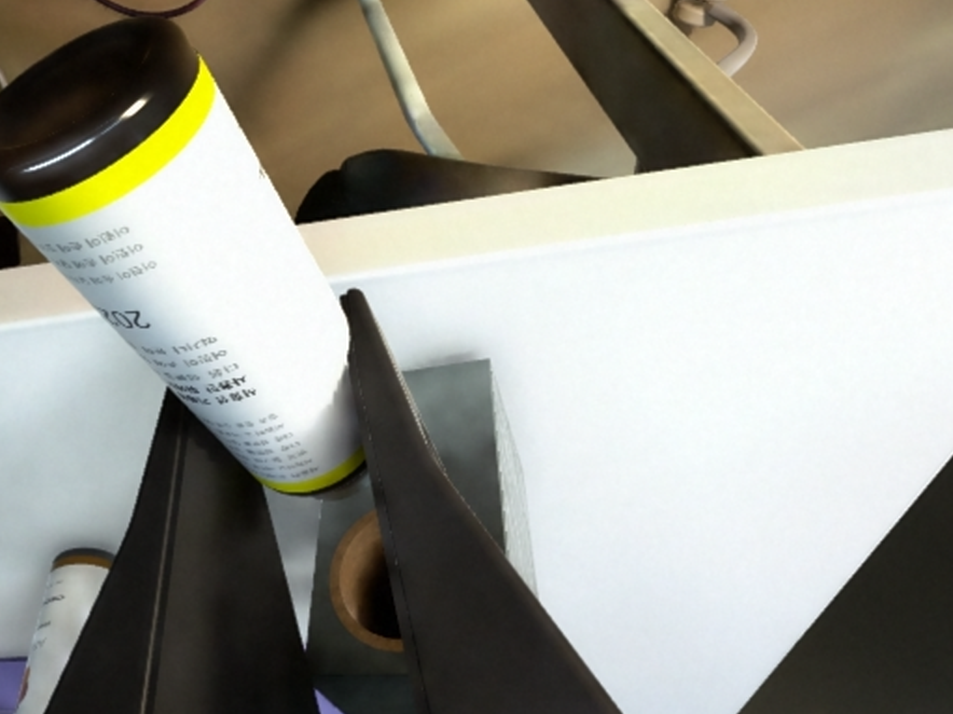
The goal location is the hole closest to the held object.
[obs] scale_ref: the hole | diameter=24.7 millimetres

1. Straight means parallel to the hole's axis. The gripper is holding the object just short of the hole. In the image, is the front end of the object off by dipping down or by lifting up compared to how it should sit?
up

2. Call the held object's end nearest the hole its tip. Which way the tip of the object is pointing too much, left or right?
It points too much to the right.

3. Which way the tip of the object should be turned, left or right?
It should be turned to the left.

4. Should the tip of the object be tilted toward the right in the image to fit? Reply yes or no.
no

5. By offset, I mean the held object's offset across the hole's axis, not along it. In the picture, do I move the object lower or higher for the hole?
Move it lower in the picture.
